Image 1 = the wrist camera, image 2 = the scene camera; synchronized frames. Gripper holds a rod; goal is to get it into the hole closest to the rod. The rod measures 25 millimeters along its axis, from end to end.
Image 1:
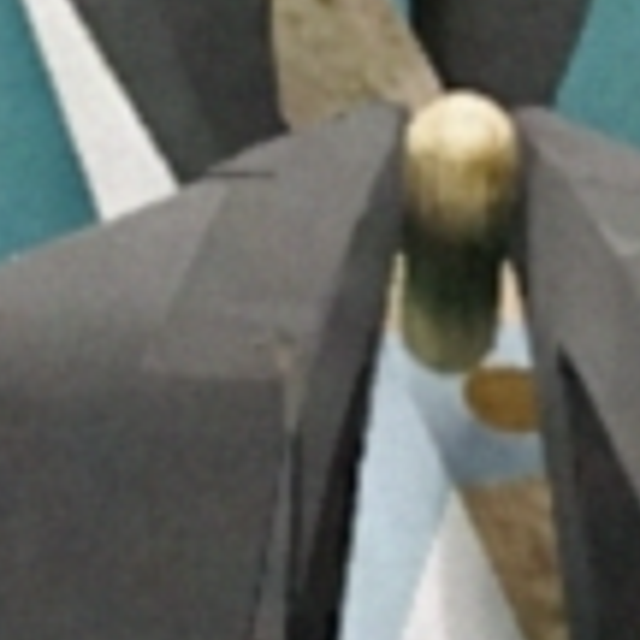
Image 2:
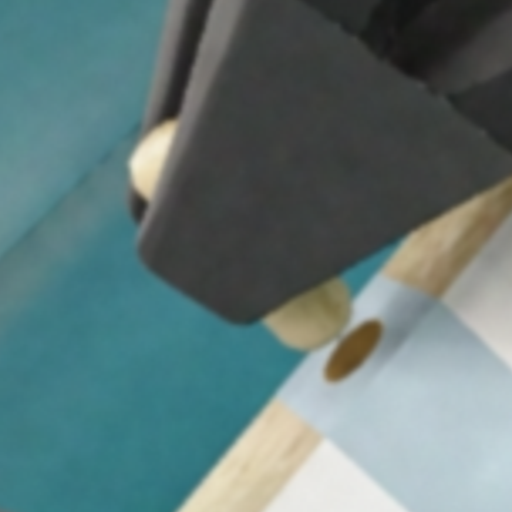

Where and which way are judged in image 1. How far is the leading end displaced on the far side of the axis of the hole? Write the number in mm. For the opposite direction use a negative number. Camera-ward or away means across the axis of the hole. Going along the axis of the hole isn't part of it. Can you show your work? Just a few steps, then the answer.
Image 1: leading end at [448, 345], hole at [509, 398]
Image 2: leading end at [324, 324], hole at [353, 350]
Let g be the gap along the axis, d the offset away from image 1's camera, and s the offset to the right in image 1
s ≈ -5.9 mm
In image 1 it looks 2.6 mm out along the axis: 0.73 g + 0.69 d + 0.01 s = 2.6
In image 2 it looks -0.1 mm across the axis (down is positive): 0.89 d - 0.46 s = -0.1
Solving: g = 6.6 mm, d = -3.2 mm
So: -3.2

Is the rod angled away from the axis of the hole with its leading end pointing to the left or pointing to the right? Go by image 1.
Right

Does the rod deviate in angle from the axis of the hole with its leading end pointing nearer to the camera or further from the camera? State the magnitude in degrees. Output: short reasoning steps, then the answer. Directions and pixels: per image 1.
If it were straight, the rod would be seen about 47° from end-on
It's seen about 38° from end-on
Its tail end leans 47 - 38 = 9° nearer to the camera, so its leading end points further from the camera
So: 9 degrees further

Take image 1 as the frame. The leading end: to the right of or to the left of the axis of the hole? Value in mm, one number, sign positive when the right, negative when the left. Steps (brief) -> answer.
Leading end at [448, 345], hole at [509, 398]
Gap along the axis ≈ 6.8 mm
Pushed straight in, it lands at [431, 404]
Its miss has a component of 72.7 px to the left
Scale that way ≈ 12.28 px/mm
Offset = 72.7 / 12.28 = 5.9 mm
So: -5.9
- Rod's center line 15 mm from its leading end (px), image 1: [456, 219]
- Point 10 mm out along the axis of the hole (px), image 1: [536, 310]
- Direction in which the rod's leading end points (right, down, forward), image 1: [-0.03, 0.65, 0.76]
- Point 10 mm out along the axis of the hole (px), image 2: [280, 288]
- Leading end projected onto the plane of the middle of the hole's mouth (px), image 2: [375, 368]

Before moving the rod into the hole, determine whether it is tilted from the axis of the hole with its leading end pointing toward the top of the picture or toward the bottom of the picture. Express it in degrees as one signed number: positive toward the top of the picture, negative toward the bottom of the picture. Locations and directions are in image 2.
-5

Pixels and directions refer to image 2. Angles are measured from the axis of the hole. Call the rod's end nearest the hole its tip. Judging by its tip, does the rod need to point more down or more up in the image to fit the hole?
up
